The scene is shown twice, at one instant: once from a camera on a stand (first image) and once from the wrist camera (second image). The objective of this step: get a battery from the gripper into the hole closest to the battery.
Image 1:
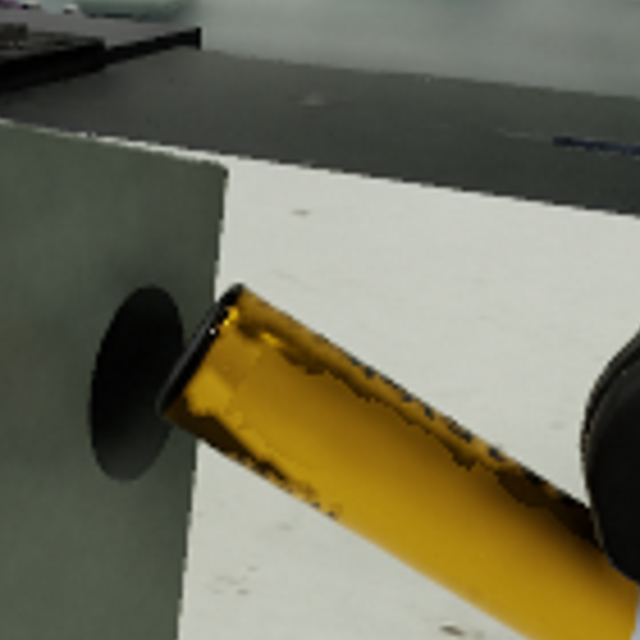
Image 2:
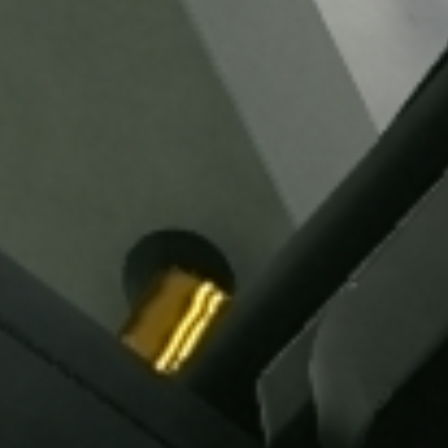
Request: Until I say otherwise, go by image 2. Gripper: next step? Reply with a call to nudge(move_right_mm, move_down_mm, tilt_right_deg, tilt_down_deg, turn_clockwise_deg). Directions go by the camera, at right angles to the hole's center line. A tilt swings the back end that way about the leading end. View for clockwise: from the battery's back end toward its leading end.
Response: nudge(-3.2, 0.3, 11, -35, 0)
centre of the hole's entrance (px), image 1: [140, 384]
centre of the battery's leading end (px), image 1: [192, 345]
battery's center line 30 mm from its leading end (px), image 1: [558, 573]
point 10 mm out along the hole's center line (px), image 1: [283, 409]
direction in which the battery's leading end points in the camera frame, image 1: [-0.83, -0.53, -0.19]
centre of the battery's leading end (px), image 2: [198, 297]
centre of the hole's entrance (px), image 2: [178, 287]
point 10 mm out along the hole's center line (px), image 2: [142, 320]
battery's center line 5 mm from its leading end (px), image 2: [175, 336]
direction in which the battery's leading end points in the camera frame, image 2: [0.47, -0.75, 0.46]
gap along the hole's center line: 2.7 mm
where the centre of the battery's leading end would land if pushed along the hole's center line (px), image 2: [207, 289]
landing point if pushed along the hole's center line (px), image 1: [154, 339]
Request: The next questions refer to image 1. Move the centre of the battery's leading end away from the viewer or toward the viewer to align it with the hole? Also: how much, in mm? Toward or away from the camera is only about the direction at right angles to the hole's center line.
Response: toward, 0.9 mm
